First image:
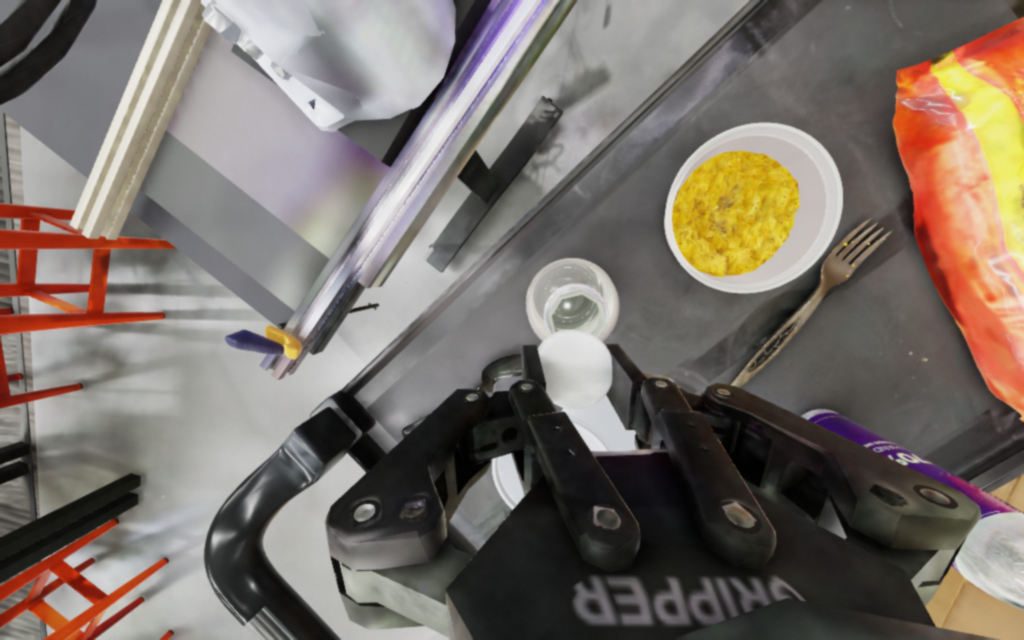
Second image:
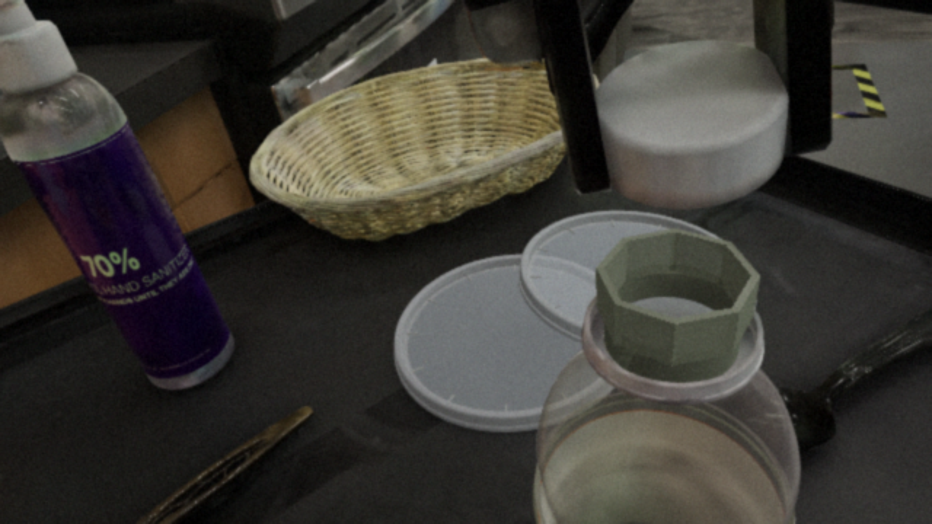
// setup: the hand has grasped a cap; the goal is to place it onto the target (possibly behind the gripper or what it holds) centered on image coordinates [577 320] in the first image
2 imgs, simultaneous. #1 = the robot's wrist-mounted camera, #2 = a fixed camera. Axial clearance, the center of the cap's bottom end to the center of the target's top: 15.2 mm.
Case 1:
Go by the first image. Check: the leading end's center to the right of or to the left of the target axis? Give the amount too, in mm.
Left, 4 mm

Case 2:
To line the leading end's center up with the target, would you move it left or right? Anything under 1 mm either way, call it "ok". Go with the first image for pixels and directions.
Right

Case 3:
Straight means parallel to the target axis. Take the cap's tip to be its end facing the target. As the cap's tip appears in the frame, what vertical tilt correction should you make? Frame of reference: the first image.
Tip tilted up

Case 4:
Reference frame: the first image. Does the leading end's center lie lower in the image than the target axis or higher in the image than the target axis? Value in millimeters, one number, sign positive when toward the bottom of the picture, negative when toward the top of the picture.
+19

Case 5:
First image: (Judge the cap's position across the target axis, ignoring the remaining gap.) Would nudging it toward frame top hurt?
No
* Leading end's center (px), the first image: (569, 366)
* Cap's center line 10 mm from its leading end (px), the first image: (573, 368)
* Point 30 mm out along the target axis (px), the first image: (582, 332)
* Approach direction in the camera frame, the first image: [0.11, -0.16, 0.98]
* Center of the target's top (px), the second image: (675, 271)
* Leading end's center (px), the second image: (687, 148)
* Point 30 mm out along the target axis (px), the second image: (686, 123)
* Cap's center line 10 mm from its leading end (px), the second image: (686, 106)
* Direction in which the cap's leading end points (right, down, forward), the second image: [0.27, 0.65, 0.71]
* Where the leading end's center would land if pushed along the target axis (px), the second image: (682, 214)
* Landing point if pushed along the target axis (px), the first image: (568, 357)

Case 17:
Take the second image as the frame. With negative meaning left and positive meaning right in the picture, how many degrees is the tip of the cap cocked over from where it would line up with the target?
4°
